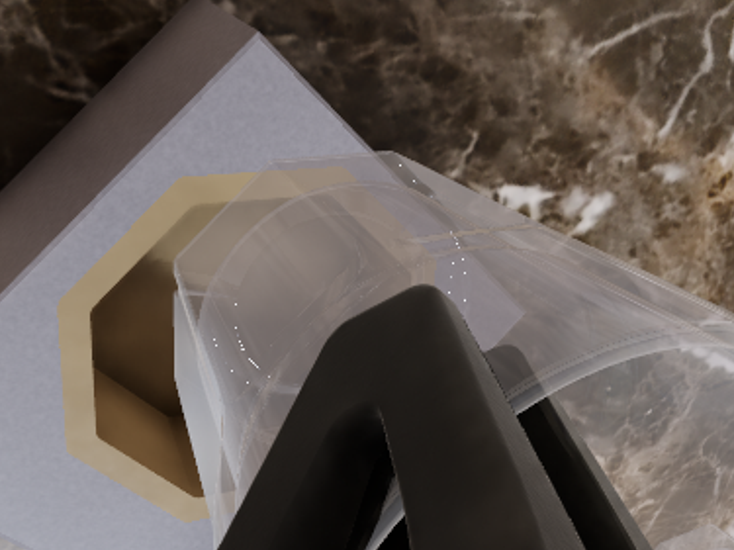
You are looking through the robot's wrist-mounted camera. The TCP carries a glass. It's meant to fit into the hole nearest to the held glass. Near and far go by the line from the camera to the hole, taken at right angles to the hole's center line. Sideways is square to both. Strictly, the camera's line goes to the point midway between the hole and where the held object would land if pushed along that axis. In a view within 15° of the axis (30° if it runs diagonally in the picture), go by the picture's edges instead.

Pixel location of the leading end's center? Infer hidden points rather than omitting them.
[322, 295]
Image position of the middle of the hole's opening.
[261, 350]
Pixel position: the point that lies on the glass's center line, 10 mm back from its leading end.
[341, 318]
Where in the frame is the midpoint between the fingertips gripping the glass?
[436, 352]
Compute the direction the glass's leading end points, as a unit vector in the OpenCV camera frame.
[-0.42, -0.36, 0.83]
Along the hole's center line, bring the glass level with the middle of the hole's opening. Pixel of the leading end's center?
[314, 285]
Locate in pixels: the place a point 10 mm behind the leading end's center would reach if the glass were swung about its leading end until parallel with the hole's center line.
[339, 316]
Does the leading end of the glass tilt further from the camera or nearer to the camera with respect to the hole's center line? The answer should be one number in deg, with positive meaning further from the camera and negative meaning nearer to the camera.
-3.3
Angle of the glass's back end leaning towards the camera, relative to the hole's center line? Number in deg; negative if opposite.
-3.3
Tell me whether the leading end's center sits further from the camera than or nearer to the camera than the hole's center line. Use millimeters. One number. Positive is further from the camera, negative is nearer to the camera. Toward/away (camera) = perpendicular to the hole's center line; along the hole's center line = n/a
-5.9
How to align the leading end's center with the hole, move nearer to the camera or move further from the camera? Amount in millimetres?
Further, 5.9 mm
